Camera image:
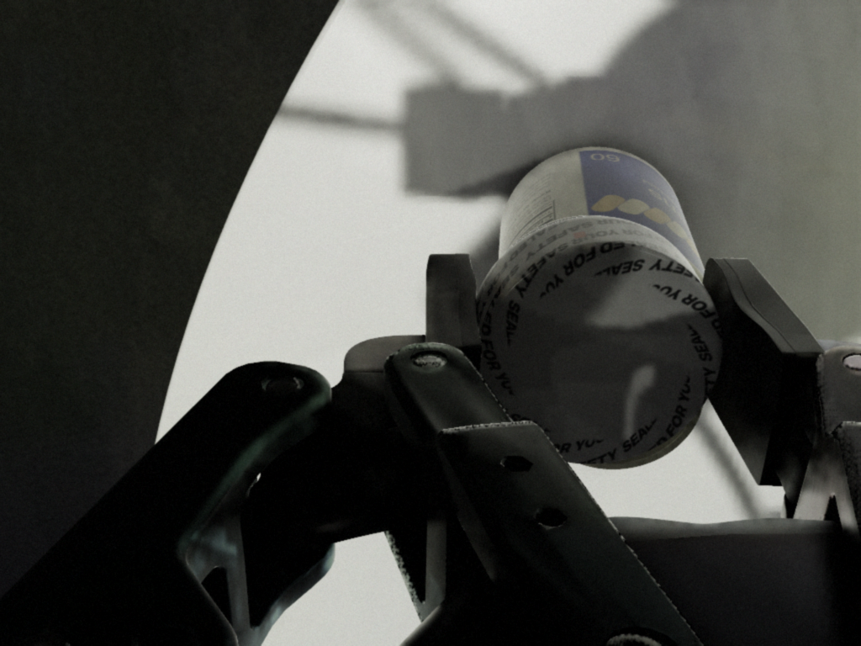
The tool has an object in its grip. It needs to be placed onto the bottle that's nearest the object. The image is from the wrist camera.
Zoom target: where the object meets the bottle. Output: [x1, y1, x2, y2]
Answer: [270, 20, 800, 550]
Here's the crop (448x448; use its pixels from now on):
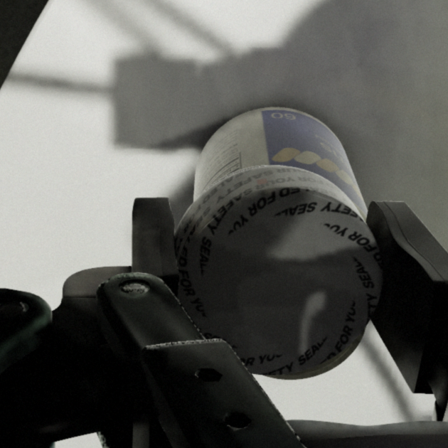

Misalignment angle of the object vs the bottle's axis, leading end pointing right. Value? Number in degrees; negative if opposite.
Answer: -6

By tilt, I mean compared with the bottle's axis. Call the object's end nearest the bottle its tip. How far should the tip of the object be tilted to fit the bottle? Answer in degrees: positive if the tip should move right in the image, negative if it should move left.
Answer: +6°

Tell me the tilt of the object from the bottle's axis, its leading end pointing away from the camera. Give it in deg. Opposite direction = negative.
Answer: 1

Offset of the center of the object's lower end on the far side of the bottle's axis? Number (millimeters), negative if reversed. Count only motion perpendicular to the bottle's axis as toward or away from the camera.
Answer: -19.9

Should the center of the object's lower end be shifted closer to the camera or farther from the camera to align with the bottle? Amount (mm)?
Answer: Farther, 19.9 mm

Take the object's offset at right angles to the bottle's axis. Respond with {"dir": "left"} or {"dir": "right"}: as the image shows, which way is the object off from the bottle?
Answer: {"dir": "left"}

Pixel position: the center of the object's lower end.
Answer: (264, 249)

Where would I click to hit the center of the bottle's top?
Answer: (291, 319)

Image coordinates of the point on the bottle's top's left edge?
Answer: (217, 328)

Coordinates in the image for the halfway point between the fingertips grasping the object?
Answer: (264, 239)

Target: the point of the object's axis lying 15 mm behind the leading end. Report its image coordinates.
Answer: (276, 282)

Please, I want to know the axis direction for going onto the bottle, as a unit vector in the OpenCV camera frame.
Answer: [0.08, -0.46, 0.88]

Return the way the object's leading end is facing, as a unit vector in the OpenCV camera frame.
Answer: [-0.02, -0.42, 0.91]

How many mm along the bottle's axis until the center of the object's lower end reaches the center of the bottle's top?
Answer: 3.7 mm

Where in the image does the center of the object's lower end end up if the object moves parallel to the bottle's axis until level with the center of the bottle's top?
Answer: (263, 241)

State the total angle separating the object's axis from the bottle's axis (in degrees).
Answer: 6°
